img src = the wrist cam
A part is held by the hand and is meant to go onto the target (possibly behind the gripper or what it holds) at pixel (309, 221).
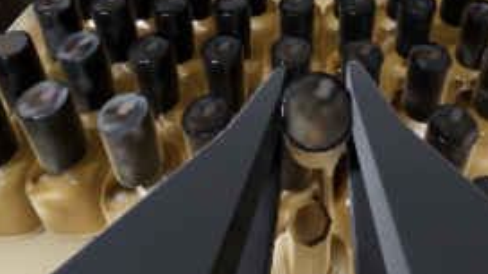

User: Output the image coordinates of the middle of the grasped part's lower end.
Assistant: (316, 134)
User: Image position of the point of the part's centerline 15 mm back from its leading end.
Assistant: (316, 122)
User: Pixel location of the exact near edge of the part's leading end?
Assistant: (315, 169)
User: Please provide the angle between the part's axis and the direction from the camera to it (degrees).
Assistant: 9°
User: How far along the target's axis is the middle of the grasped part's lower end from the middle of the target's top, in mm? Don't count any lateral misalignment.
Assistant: 23 mm
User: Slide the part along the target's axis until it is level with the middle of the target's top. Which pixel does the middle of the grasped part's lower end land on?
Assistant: (315, 183)
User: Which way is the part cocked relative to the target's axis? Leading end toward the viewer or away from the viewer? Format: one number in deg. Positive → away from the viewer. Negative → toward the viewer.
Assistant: 25
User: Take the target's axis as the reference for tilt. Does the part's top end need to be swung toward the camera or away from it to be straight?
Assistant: The top end needs to be swung away from the camera.
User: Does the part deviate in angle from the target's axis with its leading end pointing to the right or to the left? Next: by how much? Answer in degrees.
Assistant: 0°
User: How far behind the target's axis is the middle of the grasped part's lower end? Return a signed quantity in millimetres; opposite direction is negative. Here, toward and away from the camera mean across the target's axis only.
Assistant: 10
